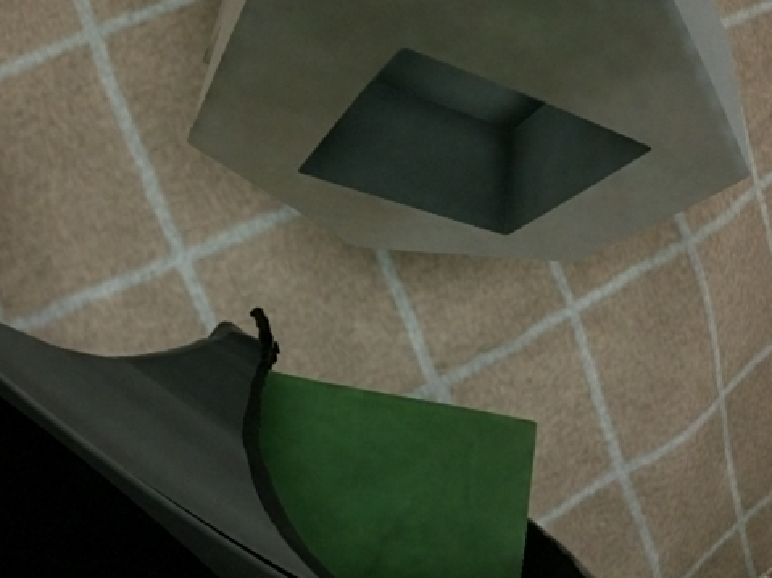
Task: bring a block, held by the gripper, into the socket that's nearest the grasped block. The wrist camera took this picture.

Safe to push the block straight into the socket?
Not yet. Move the block 11.2 mm right and 5.1 mm towards the camera. Then guide it straight in.
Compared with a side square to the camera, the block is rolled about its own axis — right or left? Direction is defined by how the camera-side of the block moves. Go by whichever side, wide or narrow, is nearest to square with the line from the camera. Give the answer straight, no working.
Right
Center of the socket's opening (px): (464, 160)
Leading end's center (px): (346, 404)
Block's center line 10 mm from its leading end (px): (334, 482)
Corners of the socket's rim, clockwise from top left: (397, 44), (655, 148), (506, 236), (296, 172)
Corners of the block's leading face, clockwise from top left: (190, 388), (244, 354), (540, 414), (411, 434)
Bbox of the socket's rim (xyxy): [296, 44, 655, 236]
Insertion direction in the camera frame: [0.15, -0.88, 0.44]
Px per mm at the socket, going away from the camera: 3.6
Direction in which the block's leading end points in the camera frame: [0.15, -0.89, 0.44]
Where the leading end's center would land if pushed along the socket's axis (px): (381, 168)
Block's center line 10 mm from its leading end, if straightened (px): (334, 482)
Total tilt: 0°
